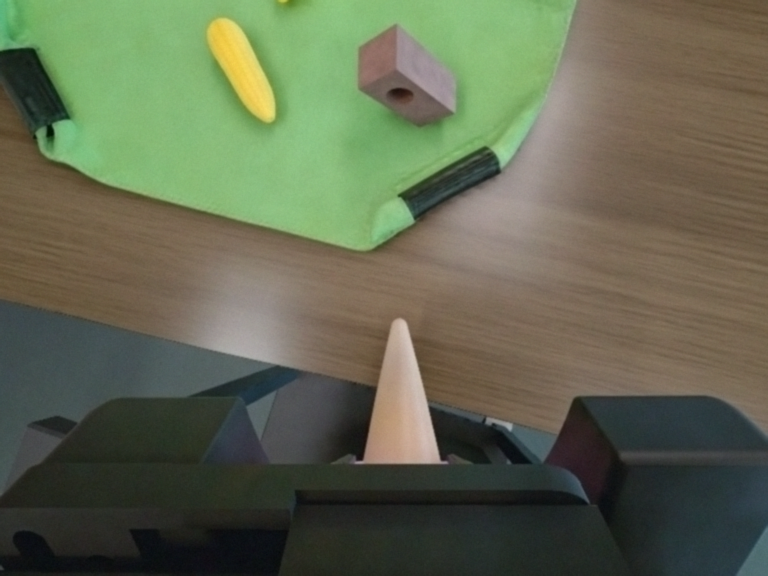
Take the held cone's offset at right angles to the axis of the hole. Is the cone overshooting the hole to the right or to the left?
right

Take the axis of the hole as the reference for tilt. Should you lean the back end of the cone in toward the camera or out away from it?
away
